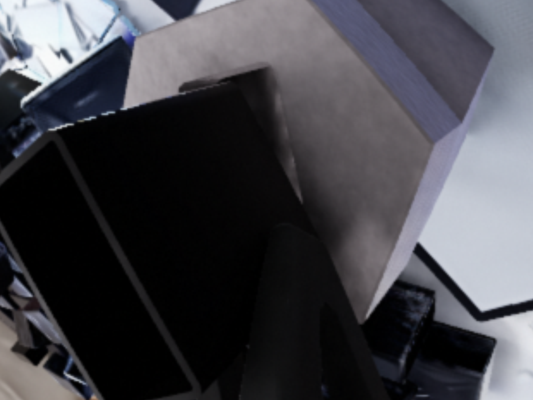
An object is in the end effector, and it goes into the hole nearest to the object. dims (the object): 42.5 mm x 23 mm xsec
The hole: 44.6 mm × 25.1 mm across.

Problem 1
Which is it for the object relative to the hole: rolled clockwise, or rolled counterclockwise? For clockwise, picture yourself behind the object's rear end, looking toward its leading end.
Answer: counterclockwise
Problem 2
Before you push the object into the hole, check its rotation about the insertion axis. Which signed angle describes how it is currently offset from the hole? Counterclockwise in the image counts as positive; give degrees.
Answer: +16°
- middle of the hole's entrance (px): [243, 171]
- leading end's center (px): [242, 188]
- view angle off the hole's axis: 32 deg
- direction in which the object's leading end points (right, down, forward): [0.48, -0.38, 0.79]
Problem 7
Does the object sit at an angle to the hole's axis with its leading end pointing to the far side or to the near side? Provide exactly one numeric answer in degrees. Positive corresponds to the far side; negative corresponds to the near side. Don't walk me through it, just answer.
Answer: 1
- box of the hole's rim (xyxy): [175, 58, 314, 269]
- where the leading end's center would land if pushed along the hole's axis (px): [249, 185]
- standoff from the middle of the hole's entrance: 3.0 mm
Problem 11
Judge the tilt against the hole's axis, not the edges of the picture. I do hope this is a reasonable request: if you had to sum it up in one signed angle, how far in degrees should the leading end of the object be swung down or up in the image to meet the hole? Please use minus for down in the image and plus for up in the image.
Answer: -4°
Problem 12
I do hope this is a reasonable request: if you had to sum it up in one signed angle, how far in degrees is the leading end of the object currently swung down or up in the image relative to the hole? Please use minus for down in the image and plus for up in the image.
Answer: +4°
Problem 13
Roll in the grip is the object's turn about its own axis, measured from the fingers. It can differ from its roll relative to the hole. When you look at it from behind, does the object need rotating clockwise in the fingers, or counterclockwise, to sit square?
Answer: clockwise
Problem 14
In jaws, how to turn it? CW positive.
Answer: +5°
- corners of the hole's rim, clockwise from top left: [175, 85], [271, 58], [314, 264], [219, 269]
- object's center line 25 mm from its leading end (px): [178, 227]
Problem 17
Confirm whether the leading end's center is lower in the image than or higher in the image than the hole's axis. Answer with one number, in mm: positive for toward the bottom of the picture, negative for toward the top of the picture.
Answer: 3.5
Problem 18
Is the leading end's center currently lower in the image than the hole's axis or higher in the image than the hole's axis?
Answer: lower
